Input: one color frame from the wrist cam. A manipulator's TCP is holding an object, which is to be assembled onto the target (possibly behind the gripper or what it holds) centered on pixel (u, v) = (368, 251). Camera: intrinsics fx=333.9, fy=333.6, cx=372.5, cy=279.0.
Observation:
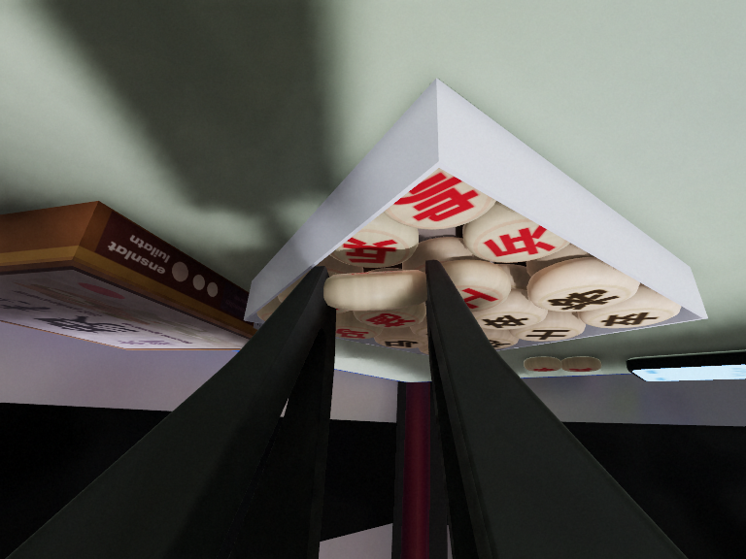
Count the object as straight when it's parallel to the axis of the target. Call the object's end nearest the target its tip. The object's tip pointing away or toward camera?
toward

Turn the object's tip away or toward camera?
away

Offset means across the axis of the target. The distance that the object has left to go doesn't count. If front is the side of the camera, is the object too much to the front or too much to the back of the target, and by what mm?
Too much to the front, 5 mm.

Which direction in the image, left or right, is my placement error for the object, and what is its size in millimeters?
Right, 2 mm

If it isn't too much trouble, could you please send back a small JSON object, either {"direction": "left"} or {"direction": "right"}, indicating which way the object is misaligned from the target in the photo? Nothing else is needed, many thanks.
{"direction": "right"}

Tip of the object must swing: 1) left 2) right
2

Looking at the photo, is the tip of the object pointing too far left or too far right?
It's pointing too far left.
